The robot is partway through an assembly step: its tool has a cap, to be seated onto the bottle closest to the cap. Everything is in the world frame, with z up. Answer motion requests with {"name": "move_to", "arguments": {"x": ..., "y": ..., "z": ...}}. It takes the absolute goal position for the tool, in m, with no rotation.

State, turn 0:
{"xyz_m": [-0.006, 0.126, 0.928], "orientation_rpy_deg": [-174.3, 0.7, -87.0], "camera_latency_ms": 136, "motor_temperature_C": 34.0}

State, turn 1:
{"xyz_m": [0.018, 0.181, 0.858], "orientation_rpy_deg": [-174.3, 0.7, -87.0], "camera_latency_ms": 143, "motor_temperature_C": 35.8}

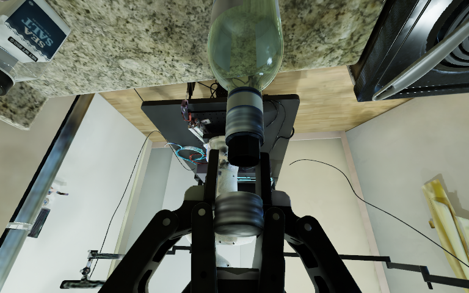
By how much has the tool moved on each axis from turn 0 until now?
[0.024, 0.055, -0.070]
